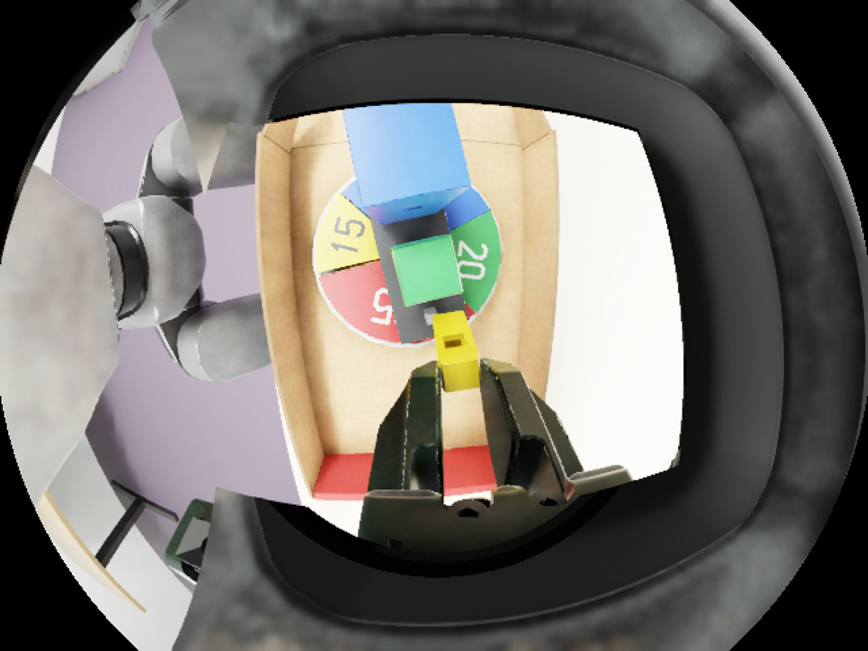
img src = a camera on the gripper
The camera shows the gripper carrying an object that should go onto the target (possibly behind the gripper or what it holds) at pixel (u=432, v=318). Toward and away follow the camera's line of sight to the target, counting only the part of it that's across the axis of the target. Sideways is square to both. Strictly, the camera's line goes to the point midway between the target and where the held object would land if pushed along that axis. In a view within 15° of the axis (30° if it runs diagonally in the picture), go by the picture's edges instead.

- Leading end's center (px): [449, 326]
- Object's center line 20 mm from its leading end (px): [455, 349]
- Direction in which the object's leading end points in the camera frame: [-0.06, -0.43, 0.90]
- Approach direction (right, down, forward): [-0.11, -0.27, 0.96]
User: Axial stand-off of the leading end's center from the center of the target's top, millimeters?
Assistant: Unclear at this size: probably 16 to 32 mm. A closer look would settle it.
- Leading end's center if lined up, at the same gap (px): [437, 331]
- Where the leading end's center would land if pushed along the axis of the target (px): [442, 314]
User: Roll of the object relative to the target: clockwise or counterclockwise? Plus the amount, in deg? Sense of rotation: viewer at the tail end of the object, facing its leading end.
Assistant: Clockwise, 3°
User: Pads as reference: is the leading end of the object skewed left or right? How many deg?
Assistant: Left, 3°
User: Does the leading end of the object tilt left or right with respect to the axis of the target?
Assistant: Right
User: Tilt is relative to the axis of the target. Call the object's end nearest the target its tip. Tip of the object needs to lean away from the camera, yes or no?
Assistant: Yes
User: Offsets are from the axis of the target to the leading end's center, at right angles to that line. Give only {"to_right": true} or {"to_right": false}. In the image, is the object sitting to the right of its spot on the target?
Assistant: {"to_right": true}
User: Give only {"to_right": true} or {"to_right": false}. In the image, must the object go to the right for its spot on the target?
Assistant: {"to_right": false}
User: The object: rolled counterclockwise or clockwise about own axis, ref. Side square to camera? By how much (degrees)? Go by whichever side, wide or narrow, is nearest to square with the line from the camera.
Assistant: Clockwise, 5°
